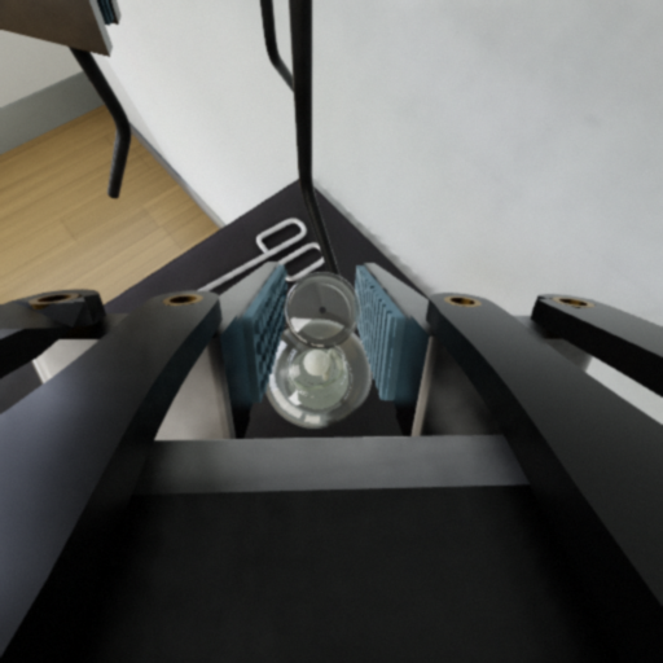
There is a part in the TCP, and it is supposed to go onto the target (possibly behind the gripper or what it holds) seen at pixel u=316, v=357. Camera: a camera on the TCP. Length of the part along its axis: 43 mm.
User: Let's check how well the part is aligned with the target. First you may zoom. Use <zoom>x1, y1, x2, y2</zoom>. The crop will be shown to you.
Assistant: <zoom>250, 280, 390, 420</zoom>
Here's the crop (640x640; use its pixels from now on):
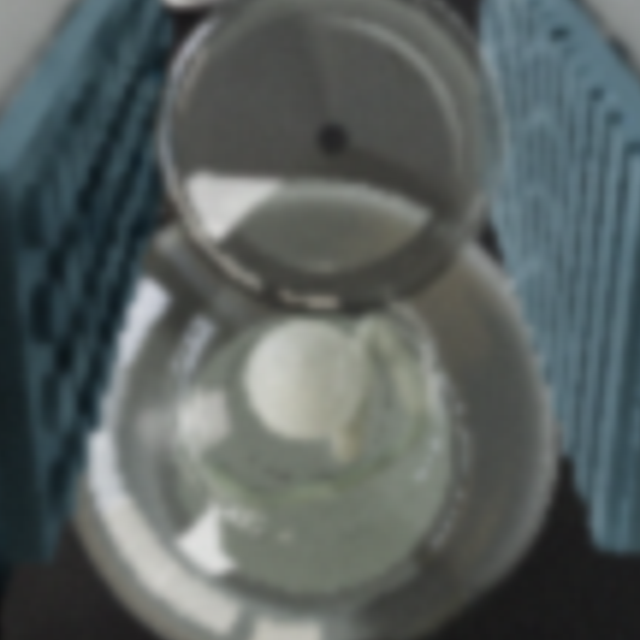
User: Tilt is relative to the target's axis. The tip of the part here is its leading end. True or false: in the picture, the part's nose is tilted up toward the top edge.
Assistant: True
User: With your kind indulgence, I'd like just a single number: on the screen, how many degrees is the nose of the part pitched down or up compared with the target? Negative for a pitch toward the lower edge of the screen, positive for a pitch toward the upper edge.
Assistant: +19°
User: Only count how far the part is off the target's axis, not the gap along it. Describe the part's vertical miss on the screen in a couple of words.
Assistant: Too far up
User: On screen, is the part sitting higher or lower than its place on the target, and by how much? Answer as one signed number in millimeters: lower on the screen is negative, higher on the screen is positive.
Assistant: +10 mm
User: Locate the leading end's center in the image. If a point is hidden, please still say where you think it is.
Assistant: (326, 152)
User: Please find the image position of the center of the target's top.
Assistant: (303, 357)
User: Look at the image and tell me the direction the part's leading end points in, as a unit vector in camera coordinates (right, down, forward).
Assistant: [-0.05, -0.05, 1.00]
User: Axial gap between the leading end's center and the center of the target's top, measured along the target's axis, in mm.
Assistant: Hard to tell from nearly end-on: about 44 to 62 mm. A side view would help.
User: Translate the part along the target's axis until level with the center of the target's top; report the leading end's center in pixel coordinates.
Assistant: (328, 289)
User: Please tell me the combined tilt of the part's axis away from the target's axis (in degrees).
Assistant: 19°
